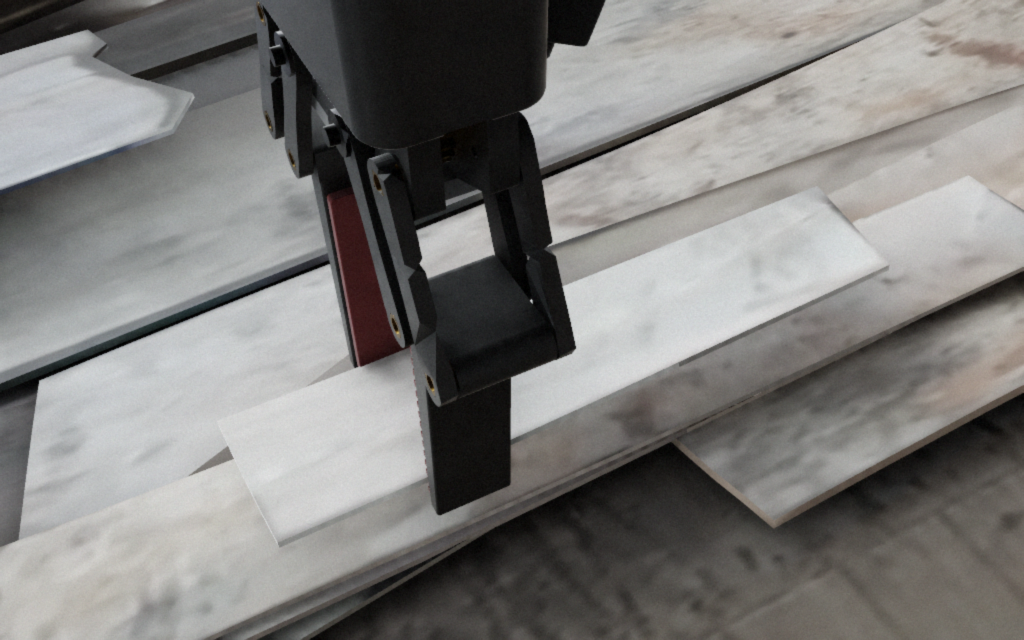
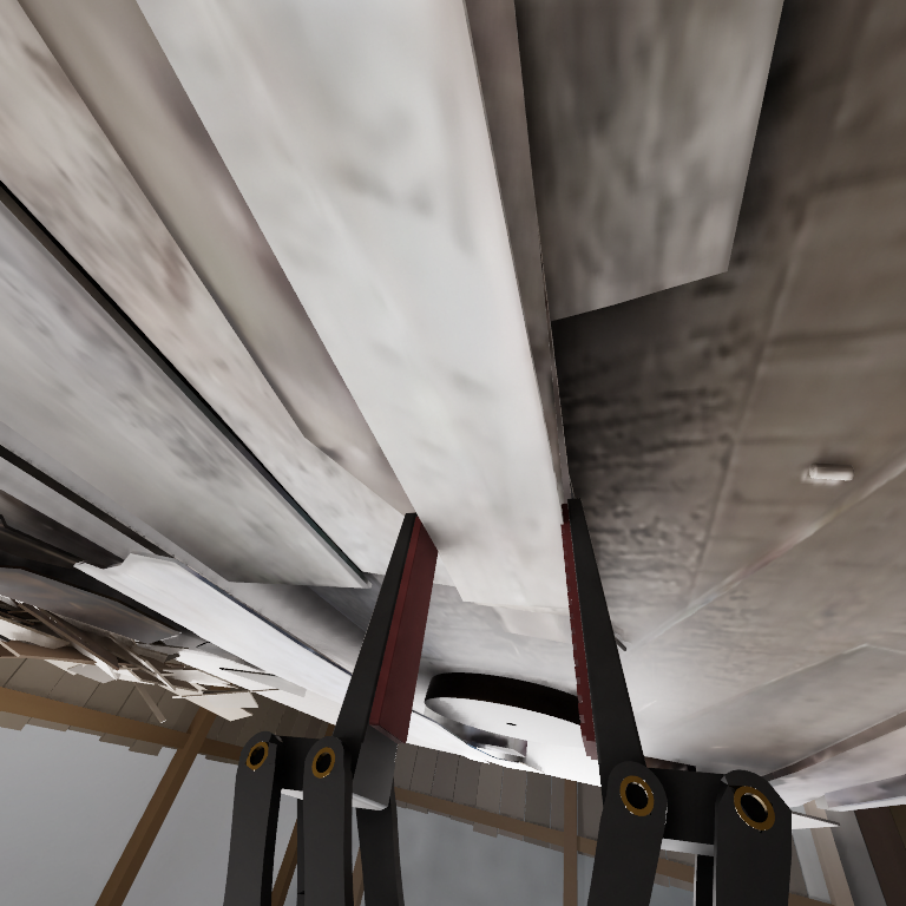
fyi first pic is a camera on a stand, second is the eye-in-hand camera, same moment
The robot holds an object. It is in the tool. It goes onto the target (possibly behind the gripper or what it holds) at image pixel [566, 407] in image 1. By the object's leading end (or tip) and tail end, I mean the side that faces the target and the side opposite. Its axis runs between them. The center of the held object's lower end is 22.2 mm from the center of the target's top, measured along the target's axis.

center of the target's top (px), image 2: (478, 404)
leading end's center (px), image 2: (453, 425)
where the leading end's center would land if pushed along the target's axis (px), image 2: (467, 377)
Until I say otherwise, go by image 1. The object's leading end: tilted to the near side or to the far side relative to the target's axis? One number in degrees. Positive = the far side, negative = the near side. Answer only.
-1
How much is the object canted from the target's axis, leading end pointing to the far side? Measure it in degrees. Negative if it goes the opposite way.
-1
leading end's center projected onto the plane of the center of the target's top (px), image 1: (595, 390)
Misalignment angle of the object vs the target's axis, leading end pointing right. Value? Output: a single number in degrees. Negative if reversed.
-1
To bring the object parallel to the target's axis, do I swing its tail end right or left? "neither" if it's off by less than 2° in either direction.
neither
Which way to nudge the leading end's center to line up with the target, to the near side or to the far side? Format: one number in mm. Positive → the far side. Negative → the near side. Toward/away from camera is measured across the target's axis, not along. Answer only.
-5.6
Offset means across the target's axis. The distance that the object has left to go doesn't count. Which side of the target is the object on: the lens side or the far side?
the far side
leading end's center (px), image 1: (589, 340)
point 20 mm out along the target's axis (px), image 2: (468, 446)
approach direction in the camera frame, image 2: [0.20, -0.74, 0.64]
